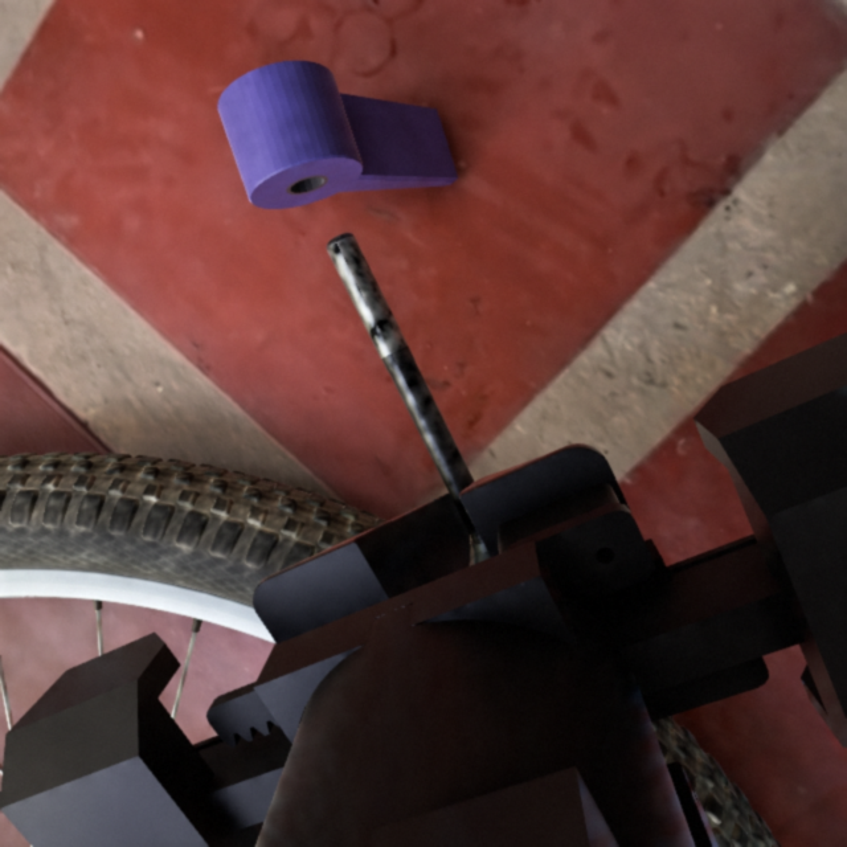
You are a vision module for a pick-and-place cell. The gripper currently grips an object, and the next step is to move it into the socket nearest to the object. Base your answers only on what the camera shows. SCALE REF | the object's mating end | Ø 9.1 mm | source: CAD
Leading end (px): [338, 238]
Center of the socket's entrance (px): [307, 185]
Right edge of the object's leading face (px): [352, 232]
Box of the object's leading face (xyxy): [324, 231, 352, 246]
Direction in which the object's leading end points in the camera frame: [-0.44, -0.89, -0.09]
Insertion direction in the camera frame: [-0.31, -0.95, -0.09]
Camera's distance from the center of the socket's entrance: 18.9 cm
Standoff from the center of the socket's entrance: 16.3 mm
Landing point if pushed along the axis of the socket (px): [320, 185]
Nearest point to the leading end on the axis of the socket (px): [325, 240]

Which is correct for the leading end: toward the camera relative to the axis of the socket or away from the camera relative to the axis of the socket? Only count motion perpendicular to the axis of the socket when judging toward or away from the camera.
Away

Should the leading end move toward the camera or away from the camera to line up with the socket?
Toward

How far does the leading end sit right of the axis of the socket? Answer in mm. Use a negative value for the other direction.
3.7

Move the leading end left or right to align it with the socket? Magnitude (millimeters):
Left, 3.7 mm

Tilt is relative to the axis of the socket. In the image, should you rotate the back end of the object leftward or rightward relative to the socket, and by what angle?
Leftward, 8°
